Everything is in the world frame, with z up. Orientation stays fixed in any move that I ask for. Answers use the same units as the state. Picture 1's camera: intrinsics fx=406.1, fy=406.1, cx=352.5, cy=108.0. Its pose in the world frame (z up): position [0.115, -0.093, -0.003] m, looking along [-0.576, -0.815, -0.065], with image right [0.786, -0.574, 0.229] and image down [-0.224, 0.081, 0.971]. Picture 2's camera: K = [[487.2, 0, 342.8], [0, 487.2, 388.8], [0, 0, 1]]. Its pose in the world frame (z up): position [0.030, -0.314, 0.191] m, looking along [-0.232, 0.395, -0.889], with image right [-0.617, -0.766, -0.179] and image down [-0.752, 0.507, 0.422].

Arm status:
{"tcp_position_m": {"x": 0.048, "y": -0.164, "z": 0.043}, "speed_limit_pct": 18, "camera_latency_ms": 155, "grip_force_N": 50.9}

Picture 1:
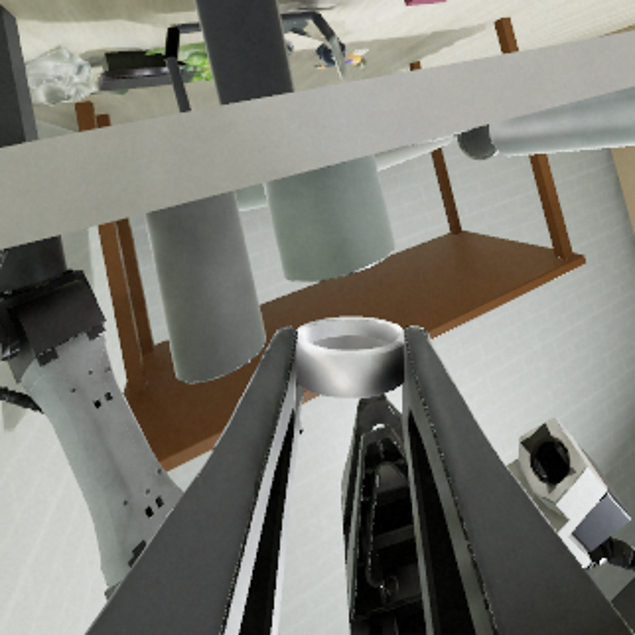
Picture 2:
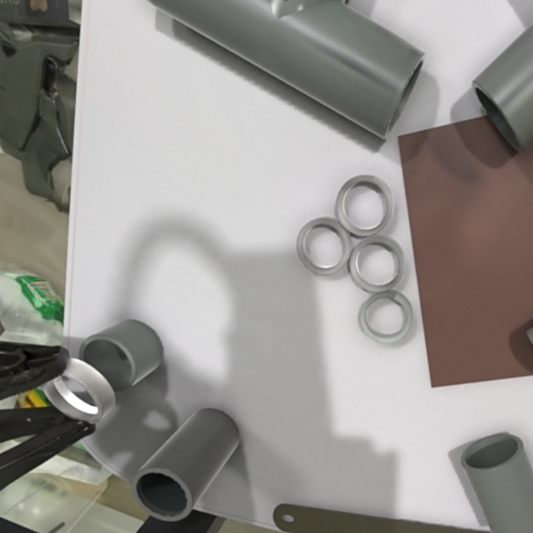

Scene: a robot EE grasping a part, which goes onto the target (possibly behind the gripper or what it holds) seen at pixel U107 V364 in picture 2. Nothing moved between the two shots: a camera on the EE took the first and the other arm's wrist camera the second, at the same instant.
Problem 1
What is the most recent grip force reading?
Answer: 50.9 N
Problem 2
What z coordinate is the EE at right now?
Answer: 0.043
